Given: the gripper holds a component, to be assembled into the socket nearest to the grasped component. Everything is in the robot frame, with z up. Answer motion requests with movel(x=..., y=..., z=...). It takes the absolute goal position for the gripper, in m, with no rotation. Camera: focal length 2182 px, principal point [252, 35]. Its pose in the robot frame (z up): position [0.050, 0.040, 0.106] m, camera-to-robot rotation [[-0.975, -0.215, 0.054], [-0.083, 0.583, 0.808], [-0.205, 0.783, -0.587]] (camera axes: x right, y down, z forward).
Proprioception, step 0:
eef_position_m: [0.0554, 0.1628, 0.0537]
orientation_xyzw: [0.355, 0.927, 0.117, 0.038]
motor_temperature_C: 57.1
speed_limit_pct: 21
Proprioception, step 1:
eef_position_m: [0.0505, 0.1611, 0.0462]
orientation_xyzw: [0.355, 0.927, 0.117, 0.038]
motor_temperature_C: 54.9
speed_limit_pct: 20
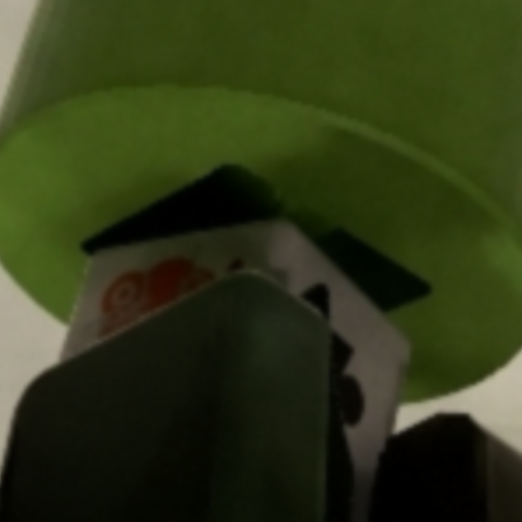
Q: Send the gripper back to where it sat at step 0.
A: movel(x=0.0554, y=0.1628, z=0.0537)

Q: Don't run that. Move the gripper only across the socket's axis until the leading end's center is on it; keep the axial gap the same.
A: movel(x=0.0509, y=0.1612, z=0.0462)
